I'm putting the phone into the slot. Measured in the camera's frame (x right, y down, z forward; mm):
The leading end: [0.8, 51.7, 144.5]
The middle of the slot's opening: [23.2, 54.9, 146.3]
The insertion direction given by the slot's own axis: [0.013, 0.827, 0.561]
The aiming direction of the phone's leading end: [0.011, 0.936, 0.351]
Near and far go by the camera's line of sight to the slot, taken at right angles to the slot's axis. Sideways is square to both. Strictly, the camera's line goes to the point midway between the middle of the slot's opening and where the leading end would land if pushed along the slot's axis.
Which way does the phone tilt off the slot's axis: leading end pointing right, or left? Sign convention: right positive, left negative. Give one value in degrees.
1.5
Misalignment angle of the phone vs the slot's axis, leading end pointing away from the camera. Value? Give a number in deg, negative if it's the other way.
-13.5
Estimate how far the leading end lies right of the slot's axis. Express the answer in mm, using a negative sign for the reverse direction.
-22.2
